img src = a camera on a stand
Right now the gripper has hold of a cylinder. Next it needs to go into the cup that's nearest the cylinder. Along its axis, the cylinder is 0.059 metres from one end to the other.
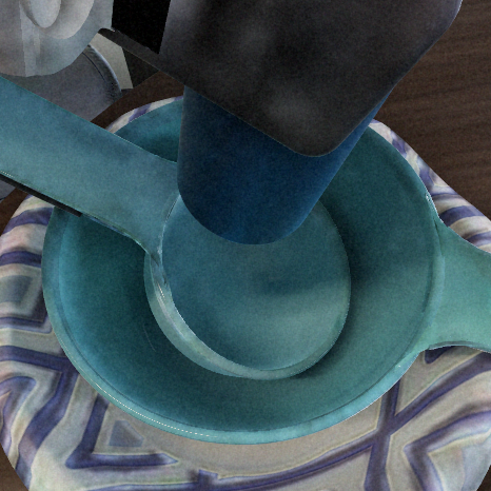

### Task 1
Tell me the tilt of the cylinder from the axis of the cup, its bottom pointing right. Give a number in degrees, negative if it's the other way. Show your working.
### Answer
Bottom at (246, 183)
10 mm back along its center line: (257, 151)
If it were straight, that would be at (246, 149)
The difference has a component of 10.9 px right
At about 5.16 px/mm, that's 10.9 / 5.16 = 2.1 mm
Its rear end leans asin(2.1 / 10) = 12° that way, so its bottom points left
Answer: -12

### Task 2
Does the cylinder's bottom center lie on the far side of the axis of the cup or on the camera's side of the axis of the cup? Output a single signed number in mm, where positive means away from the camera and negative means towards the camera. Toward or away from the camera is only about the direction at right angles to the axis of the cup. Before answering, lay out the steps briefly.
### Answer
Bottom at (246, 183), cup at (239, 239)
Gap along the axis ≈ 7.3 mm
Pushed straight in, it lands at (245, 204)
Its miss has a component of 34.9 px away from the camera
Scale that way ≈ 3.72 px/mm
Offset = 34.9 / 3.72 = 9.4 mm
Answer: 9.4
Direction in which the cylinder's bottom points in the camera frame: [-0.17, 0.28, 0.95]
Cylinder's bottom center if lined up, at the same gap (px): (239, 220)
